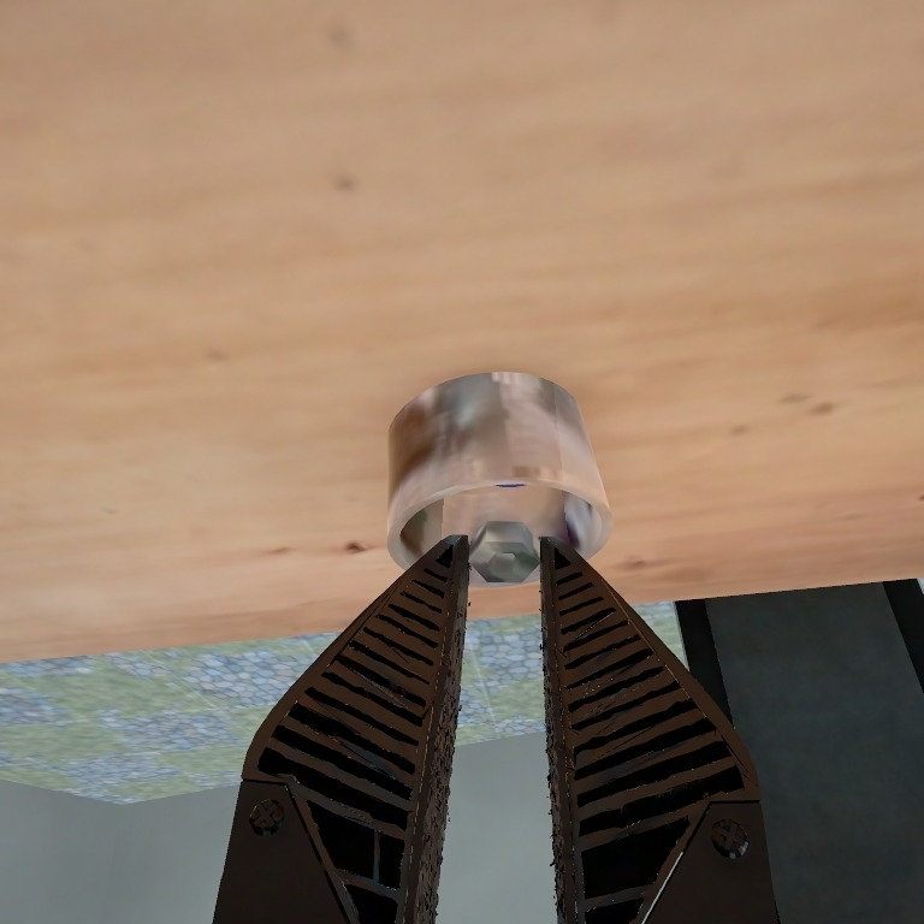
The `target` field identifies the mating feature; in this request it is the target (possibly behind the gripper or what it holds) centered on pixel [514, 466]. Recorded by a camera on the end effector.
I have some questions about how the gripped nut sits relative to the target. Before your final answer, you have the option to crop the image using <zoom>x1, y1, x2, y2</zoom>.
<zoom>390, 410, 600, 620</zoom>
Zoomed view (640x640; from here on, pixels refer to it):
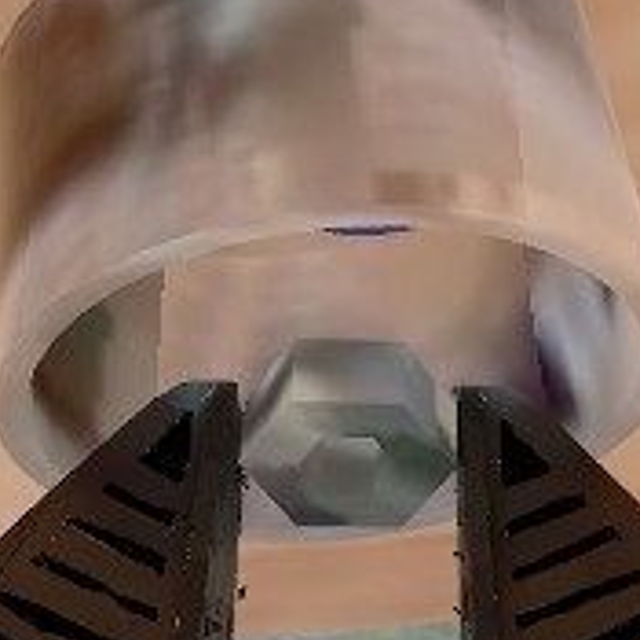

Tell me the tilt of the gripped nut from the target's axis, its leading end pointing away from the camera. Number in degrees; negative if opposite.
14.5

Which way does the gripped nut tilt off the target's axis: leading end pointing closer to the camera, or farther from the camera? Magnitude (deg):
Farther, 14.5°

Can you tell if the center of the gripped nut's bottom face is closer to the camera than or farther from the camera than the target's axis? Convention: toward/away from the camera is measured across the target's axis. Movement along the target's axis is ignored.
Closer

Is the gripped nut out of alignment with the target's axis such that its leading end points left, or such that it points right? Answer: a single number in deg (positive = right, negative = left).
5.1

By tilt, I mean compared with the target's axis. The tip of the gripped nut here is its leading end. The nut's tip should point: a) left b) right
a
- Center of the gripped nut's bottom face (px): [349, 403]
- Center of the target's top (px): [379, 172]
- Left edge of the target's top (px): [257, 183]
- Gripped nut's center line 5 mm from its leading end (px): [347, 466]
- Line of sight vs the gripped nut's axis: 47.8°
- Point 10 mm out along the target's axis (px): [393, 304]

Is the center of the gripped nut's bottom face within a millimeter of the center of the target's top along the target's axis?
No
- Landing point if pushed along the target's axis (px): [328, 169]
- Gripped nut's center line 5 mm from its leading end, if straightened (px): [356, 477]
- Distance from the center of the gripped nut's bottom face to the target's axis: 3 mm
